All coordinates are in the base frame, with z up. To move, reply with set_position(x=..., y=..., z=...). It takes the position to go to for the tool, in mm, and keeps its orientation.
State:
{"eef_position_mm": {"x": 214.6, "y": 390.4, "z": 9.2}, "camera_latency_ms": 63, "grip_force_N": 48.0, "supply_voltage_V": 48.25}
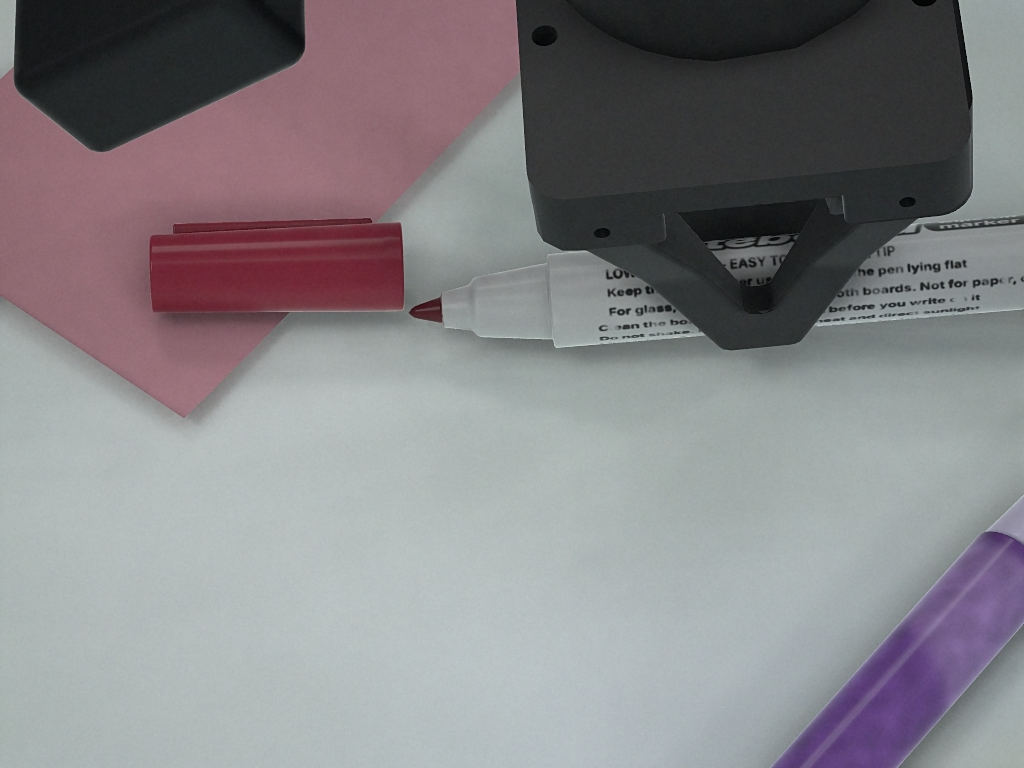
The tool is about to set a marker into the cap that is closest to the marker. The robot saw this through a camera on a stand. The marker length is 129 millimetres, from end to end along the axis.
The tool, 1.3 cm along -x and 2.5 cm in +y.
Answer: set_position(x=201.6, y=415.4, z=9.2)

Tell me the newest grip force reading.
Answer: 48.0 N
